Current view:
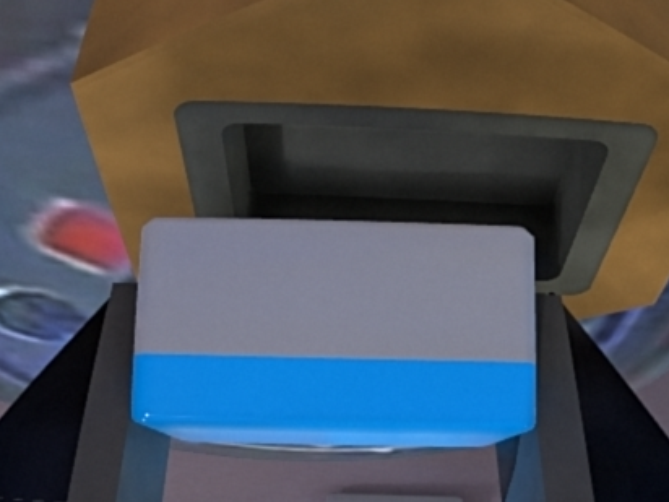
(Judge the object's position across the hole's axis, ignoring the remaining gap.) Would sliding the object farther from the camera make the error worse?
No
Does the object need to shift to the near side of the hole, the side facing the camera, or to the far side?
far
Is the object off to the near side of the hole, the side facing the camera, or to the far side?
near
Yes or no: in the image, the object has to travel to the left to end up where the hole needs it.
No
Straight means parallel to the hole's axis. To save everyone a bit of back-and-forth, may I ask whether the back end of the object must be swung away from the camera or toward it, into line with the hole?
Toward
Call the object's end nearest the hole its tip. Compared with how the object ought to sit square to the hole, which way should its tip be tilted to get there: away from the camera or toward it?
Away from the camera
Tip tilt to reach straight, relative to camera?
17° away from the camera.
